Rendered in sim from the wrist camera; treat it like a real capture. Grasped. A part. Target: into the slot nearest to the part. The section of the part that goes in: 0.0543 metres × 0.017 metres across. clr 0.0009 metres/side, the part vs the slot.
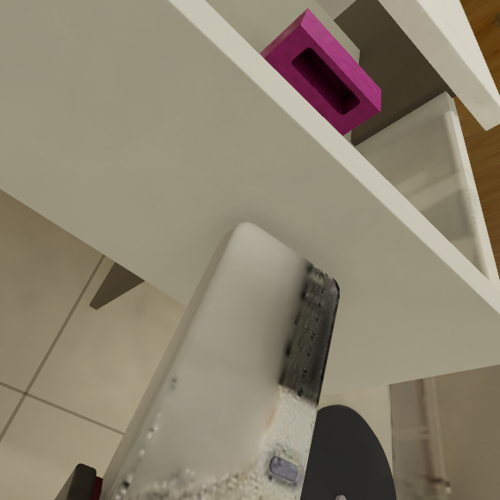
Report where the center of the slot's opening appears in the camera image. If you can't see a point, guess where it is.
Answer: (326,82)
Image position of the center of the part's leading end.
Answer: (284,254)
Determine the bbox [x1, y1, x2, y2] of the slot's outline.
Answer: [289, 45, 362, 116]
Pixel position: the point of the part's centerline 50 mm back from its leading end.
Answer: (245,374)
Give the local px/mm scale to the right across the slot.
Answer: 1.4
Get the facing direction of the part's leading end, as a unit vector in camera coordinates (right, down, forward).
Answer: [0.29, -0.68, 0.67]
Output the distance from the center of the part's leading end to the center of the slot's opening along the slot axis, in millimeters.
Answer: 156 mm
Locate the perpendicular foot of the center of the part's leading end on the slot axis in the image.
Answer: (283,255)
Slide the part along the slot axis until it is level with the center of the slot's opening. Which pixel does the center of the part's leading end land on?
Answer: (327,82)
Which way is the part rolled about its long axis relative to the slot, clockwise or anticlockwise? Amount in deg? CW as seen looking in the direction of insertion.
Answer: anticlockwise, 8.8°
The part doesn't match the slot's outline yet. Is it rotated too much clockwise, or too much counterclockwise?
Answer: It's rotated too much counterclockwise.
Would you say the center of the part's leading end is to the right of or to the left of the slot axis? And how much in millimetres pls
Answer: 0 mm
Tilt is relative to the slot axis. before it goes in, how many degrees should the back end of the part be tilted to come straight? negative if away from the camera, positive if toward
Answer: +5.3°
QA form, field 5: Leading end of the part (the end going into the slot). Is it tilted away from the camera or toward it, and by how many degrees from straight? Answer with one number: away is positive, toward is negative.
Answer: -5.3°
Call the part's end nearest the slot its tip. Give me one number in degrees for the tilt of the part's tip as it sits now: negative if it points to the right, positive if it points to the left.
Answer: -3.9°
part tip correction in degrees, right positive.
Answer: -3.9
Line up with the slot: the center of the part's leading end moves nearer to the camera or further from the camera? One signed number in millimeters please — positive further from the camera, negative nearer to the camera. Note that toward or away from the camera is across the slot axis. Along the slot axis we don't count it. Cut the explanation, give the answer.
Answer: 1
